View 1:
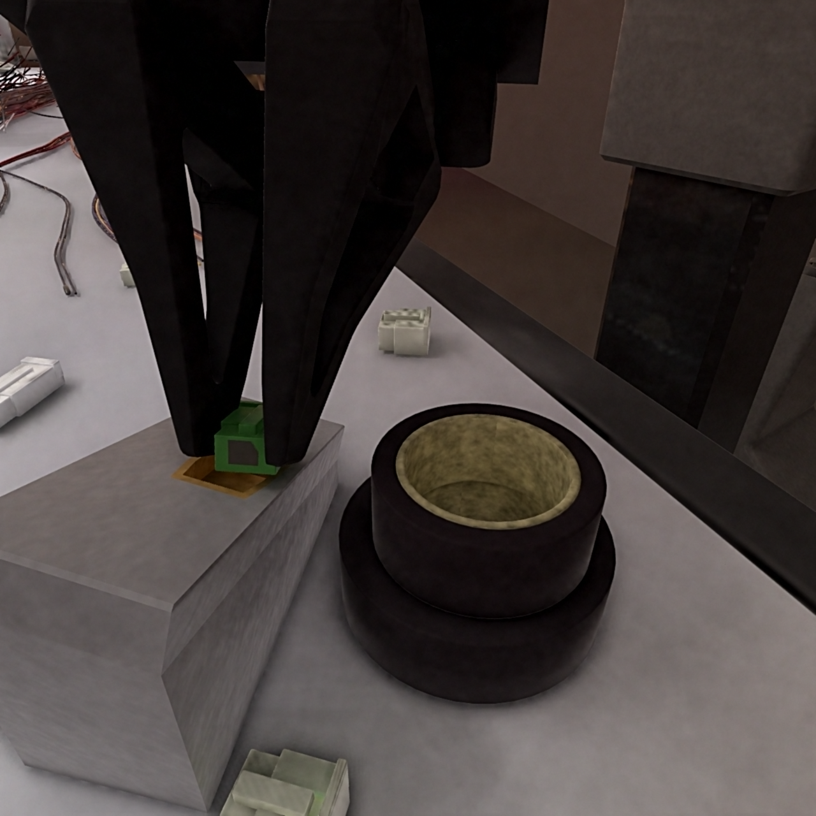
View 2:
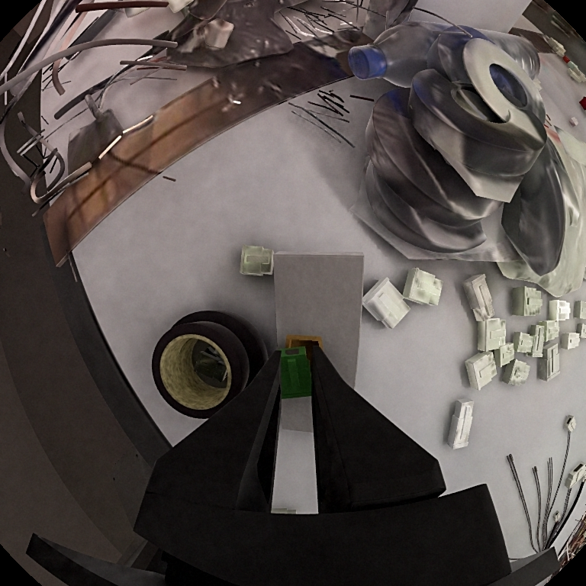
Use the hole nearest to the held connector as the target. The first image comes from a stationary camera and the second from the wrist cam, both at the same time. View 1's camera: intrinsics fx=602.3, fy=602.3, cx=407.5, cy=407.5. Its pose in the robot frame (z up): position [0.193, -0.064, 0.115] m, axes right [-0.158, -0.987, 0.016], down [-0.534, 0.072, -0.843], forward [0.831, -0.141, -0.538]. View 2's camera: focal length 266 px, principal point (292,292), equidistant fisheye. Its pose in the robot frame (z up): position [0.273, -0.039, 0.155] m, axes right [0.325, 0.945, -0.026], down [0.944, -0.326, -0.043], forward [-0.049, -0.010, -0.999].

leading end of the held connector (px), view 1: (259,457)
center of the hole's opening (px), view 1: (236,465)
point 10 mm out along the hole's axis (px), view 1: (244,421)
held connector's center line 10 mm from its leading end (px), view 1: (259,412)
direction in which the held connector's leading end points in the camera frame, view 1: [-0.06, 0.96, 0.26]
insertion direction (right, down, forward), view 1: [-0.24, 0.94, 0.26]
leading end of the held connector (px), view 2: (294,367)
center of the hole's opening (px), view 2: (304,361)
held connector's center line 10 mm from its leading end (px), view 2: (294,379)
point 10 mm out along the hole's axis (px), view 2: (300,373)
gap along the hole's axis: 0.23 cm
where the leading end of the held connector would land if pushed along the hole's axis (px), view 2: (295,364)
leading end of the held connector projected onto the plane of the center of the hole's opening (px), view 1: (257,467)
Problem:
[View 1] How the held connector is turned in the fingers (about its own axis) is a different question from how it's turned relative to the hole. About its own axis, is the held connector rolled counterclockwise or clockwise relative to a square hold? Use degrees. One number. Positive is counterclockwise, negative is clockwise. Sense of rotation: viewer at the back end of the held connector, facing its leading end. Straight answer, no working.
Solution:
7.8
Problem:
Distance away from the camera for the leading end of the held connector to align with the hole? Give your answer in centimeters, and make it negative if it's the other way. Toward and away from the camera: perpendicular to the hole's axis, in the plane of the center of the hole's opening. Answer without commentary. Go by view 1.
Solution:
-0.07
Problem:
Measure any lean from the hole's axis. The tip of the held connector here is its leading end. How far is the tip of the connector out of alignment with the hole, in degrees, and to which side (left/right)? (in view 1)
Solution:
9.9 degrees, right
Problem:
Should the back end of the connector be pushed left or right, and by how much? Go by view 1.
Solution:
Right, 9.9°
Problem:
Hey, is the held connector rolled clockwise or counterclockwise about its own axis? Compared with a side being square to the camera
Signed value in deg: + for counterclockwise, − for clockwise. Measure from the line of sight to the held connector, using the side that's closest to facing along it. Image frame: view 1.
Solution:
-15.1
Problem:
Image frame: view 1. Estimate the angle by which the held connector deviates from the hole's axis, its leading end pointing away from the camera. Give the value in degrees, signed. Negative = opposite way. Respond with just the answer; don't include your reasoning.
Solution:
-2.3
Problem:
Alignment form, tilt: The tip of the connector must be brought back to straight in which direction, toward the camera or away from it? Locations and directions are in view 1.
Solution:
The tip must be brought back 2.3° away from the camera.
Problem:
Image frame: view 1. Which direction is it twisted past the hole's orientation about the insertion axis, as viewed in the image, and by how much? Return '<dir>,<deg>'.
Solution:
counterclockwise,6.6
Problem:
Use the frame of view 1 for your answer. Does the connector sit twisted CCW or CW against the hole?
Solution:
It sits twisted 6.6° CCW.
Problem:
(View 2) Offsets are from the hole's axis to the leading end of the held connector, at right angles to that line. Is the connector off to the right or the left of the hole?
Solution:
It's off to the left.
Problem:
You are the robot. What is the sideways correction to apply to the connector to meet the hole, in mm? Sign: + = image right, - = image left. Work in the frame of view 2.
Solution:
+3.2 mm
